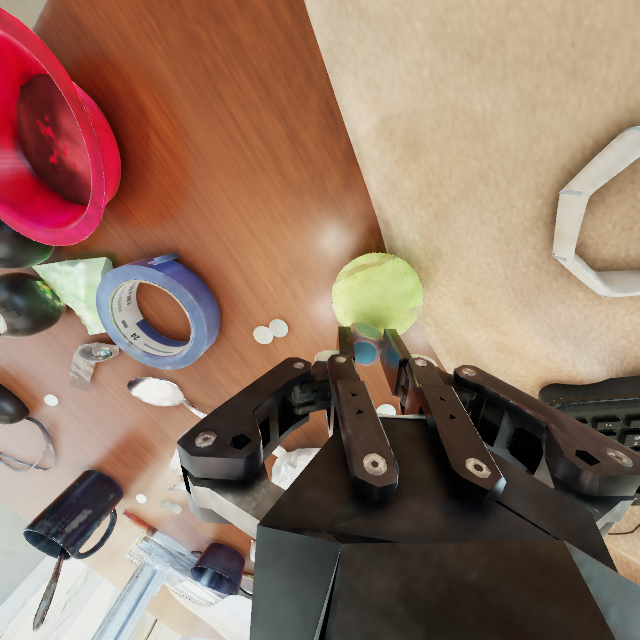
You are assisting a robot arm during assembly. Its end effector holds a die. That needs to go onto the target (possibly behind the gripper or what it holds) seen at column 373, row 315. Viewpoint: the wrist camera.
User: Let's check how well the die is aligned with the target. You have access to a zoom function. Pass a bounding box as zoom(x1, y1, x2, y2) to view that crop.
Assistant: zoom(310, 300, 410, 400)
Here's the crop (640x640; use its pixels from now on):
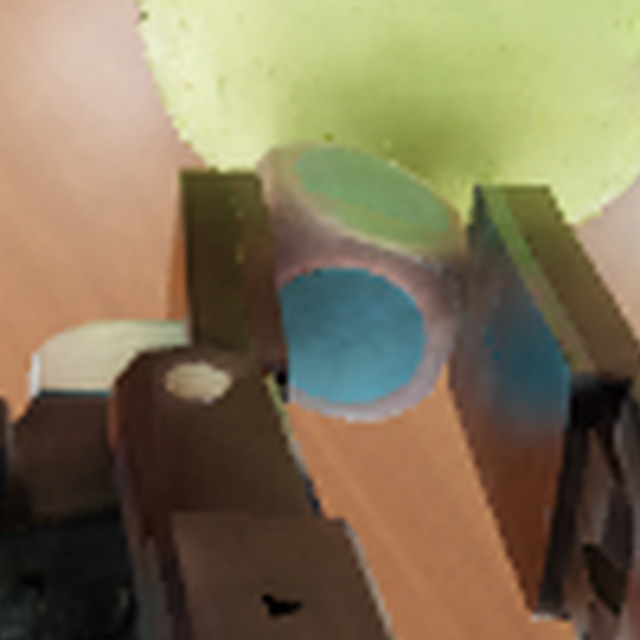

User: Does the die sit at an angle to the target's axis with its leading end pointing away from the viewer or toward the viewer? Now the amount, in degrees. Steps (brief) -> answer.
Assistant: Leading end at (331, 226)
10 mm back along its center line: (342, 275)
If it were straight, that would be at (321, 277)
The difference has a component of 5.1 px toward the viewer
At about 9.06 px/mm, that's 5.1 / 9.06 = 0.6 mm
Its rear end leans asin(0.6 / 10) = 3° that way, so its leading end points away from the viewer
Answer: 3° away

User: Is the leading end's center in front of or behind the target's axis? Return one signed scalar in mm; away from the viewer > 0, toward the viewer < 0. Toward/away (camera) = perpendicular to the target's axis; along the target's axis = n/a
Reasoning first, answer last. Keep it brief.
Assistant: Leading end at (331, 226), target at (407, 98)
Gap along the axis ≈ 5.6 mm
Pushed straight on, it lands at (336, 199)
Its miss has a component of 111.4 px away from the viewer
Scale that way ≈ 8.87 px/mm
Offset = 111.4 / 8.87 = 12.6 mm
Answer: 12.6

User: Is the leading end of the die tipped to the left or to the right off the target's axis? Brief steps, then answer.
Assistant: Leading end at (331, 226)
10 mm back along its center line: (342, 275)
If it were straight, that would be at (321, 277)
The difference has a component of 20.8 px to the right
At about 10.71 px/mm, that's 20.8 / 10.71 = 1.9 mm
Its rear end leans asin(1.9 / 10) = 11° that way, so its leading end points to the left
Answer: left

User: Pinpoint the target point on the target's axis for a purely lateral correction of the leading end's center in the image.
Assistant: (403, 123)
